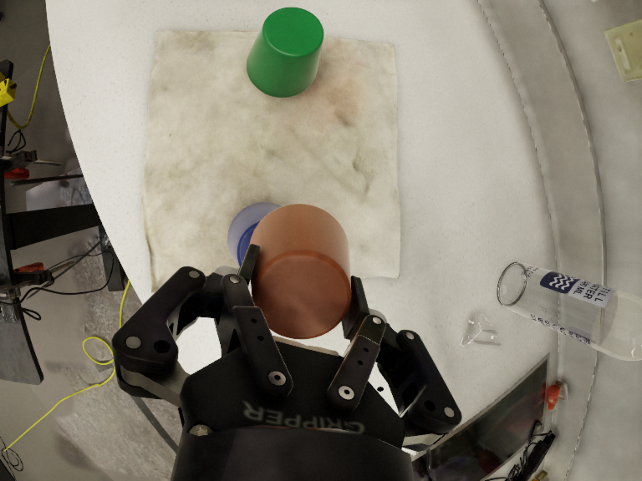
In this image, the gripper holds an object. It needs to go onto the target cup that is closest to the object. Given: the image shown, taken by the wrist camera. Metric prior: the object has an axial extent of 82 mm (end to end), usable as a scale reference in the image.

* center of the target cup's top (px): [270, 253]
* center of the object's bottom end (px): [299, 253]
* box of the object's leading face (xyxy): [249, 203, 348, 298]
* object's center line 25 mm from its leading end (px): [299, 263]
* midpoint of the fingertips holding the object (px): [302, 270]
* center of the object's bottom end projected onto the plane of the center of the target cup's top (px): [297, 251]

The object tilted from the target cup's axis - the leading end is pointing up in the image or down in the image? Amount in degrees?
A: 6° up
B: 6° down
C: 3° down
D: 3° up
A

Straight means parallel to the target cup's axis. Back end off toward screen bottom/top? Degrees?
Toward screen bottom, 6°
